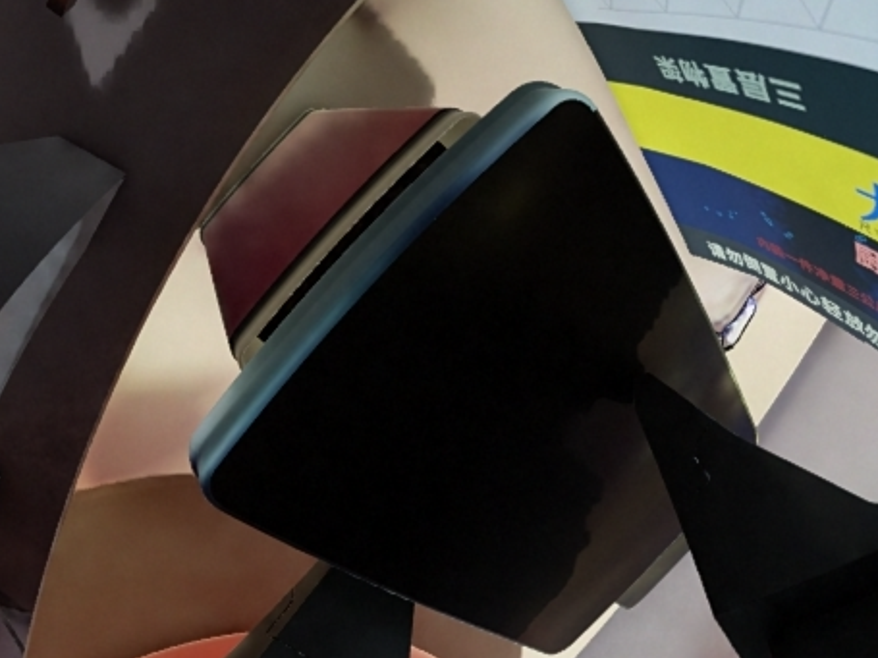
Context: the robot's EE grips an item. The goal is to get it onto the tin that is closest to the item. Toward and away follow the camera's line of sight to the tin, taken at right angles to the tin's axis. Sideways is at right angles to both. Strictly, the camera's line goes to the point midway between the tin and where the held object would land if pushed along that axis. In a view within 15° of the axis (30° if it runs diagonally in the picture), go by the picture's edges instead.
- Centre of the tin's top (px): [486, 361]
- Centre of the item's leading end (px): [543, 436]
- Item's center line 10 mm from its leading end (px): [568, 459]
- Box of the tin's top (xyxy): [225, 99, 656, 539]
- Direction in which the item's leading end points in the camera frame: [-0.47, -0.49, 0.74]
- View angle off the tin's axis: 38.3°
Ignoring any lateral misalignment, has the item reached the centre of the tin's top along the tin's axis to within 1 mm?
No
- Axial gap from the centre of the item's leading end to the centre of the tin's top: 47.9 mm
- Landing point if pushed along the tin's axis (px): [451, 355]
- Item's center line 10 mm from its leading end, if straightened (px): [569, 459]
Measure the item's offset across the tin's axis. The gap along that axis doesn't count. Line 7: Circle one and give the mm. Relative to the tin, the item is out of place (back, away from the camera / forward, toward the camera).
Forward, toward the camera, 11.3 mm
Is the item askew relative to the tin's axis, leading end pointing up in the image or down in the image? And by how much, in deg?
0.6° up
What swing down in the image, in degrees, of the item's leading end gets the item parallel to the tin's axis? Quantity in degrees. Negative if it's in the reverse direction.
+0.6
